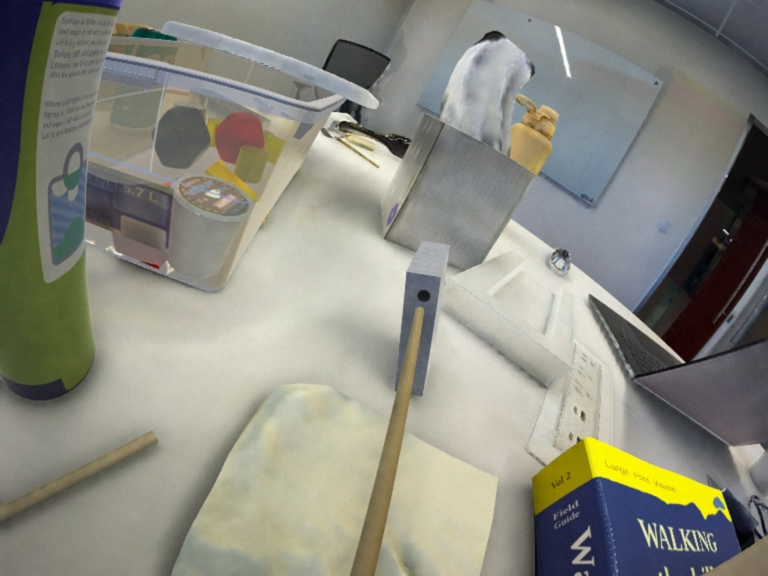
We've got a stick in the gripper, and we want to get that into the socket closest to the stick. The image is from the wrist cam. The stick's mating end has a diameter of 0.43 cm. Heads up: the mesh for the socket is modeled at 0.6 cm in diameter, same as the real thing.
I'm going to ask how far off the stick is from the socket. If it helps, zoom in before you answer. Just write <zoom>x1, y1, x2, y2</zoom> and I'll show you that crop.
<zoom>390, 250, 490, 350</zoom>
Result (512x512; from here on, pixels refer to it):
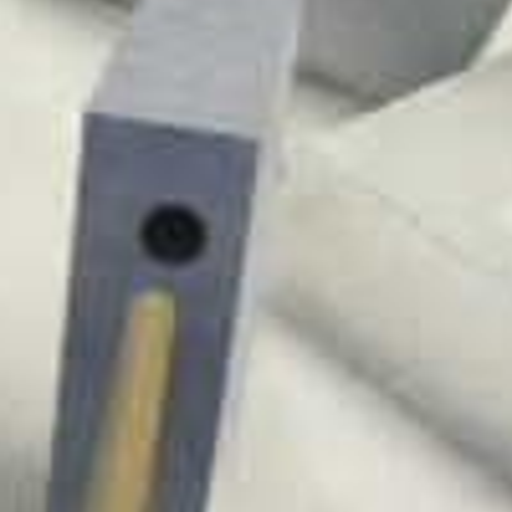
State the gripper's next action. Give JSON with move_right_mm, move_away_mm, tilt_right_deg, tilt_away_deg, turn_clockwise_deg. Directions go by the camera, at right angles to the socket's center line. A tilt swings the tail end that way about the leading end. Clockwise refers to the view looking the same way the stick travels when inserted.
{"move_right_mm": -0.4, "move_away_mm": -1.6, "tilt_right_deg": -5, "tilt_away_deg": -5, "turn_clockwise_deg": 0}
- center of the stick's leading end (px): [152, 306]
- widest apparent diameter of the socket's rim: 68 px
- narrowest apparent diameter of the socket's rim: 60 px
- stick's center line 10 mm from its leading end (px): [139, 378]
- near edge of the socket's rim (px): [182, 206]
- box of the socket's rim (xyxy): [139, 204, 206, 265]
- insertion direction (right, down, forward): [0.25, -0.41, 0.88]
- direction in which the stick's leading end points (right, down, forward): [0.19, -0.51, 0.84]
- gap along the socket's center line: 10.4 mm
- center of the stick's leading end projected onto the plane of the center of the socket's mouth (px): [171, 252]
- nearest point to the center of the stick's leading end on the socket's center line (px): [153, 289]
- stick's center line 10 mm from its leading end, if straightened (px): [131, 366]
